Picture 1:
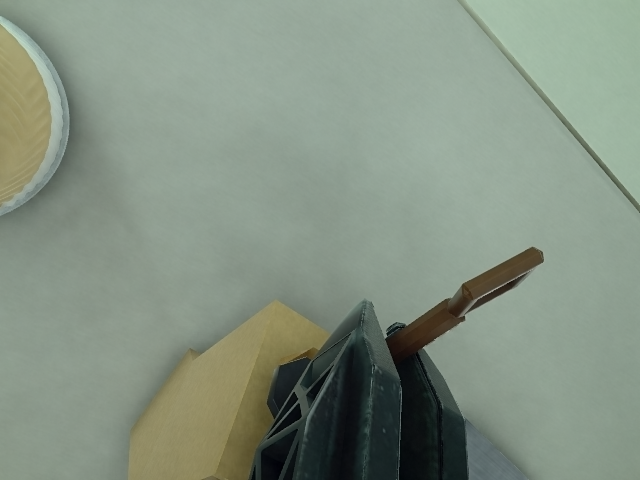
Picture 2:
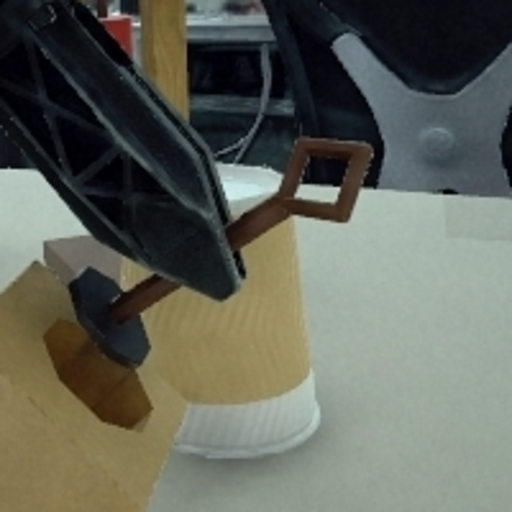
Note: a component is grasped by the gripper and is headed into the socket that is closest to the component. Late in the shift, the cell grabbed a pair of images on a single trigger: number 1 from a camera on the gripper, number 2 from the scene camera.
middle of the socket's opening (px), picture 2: (98, 373)
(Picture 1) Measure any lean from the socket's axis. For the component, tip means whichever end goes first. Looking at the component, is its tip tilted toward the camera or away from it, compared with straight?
toward
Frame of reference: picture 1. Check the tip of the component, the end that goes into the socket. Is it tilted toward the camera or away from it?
Toward the camera
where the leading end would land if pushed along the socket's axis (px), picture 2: (84, 341)
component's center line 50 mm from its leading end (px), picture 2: (288, 200)
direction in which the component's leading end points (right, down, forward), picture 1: [-0.62, 0.57, 0.54]
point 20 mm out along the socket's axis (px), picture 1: (365, 383)
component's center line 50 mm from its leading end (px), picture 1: (460, 306)
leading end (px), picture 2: (105, 320)
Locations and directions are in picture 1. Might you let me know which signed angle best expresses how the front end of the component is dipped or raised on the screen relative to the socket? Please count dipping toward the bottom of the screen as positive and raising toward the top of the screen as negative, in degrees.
+7°
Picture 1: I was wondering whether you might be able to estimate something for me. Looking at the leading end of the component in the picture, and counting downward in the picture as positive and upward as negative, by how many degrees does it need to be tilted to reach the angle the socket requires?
-7°
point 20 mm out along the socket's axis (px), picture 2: (157, 316)
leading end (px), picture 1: (308, 408)
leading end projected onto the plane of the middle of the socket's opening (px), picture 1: (292, 416)
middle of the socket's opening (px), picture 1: (318, 404)
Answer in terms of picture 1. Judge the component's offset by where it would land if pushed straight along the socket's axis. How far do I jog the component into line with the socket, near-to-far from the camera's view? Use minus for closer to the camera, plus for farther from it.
+9.5 mm
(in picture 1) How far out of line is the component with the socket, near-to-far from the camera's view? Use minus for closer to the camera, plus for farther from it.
-9.5 mm
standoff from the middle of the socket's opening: 7.6 mm
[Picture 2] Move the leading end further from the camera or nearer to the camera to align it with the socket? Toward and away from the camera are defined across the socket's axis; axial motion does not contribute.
nearer
